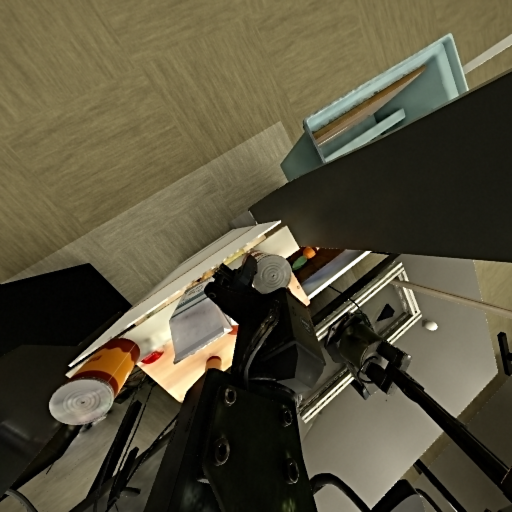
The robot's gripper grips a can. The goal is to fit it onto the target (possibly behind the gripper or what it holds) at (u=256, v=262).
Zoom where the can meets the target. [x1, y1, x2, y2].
[180, 180, 330, 330]
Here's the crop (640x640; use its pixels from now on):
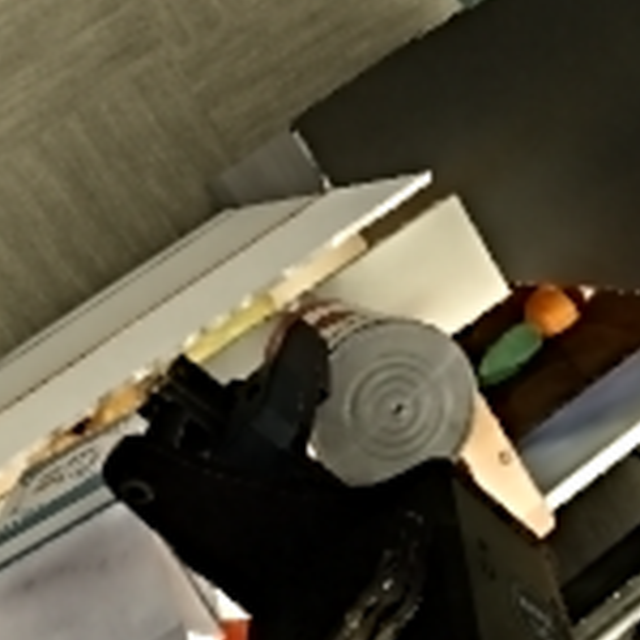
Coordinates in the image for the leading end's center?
[327, 364]
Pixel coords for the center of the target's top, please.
[327, 353]
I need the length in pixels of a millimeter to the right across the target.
3.0
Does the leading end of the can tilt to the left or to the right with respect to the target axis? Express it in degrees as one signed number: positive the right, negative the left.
-1
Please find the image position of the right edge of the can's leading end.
[388, 360]
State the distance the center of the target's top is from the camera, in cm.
21.7 cm
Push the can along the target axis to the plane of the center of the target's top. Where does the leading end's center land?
[326, 363]
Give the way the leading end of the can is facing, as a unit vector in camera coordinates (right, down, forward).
[-0.26, -0.12, 0.96]
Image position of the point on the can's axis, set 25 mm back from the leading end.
[350, 380]
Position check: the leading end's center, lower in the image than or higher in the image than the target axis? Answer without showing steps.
lower
